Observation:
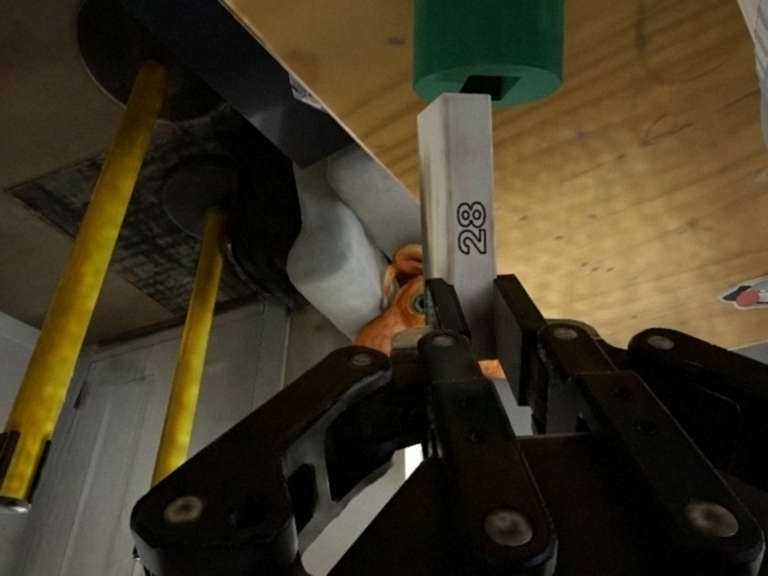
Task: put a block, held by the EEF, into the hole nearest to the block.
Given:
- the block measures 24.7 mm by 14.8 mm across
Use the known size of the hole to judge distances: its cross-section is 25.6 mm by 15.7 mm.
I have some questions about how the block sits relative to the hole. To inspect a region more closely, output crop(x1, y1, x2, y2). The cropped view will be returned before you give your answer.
crop(220, 0, 650, 430)
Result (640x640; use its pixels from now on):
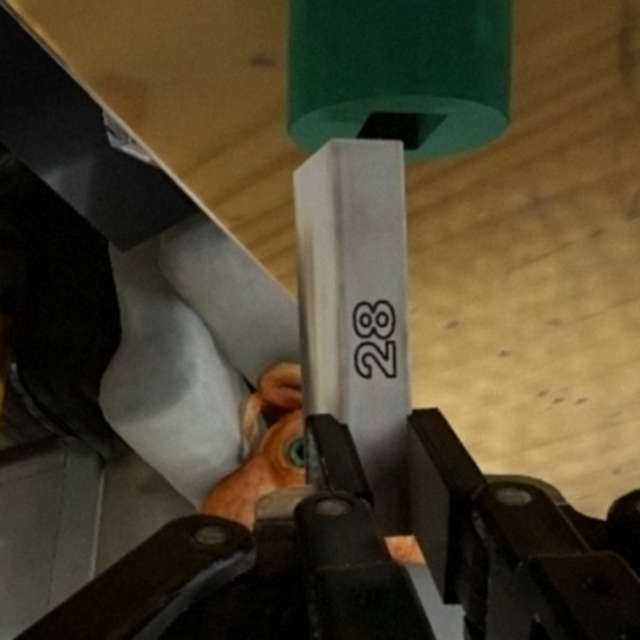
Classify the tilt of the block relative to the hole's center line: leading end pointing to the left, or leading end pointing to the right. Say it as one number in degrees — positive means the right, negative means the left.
-3
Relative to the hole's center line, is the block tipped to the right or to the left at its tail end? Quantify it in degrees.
3° right
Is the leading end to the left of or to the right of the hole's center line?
Left
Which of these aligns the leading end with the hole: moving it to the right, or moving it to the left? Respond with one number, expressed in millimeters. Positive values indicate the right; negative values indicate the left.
+10.3
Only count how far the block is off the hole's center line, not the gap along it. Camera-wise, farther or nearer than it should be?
Nearer
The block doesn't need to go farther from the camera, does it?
Yes, it does.
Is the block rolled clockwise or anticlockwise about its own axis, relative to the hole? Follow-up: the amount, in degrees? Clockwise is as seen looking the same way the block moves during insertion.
11° clockwise
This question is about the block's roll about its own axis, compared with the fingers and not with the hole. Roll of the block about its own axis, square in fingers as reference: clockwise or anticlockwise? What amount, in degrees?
12° clockwise
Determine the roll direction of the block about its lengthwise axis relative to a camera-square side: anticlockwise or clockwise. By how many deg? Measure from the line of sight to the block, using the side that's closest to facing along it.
21° clockwise
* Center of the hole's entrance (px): (395, 132)
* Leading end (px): (344, 156)
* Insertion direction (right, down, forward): [0.01, -1.00, -0.04]
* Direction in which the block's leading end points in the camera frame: [-0.04, -1.00, -0.04]
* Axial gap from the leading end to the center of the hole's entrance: 8.4 mm
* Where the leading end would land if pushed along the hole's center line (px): (345, 113)
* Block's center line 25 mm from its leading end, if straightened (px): (342, 281)
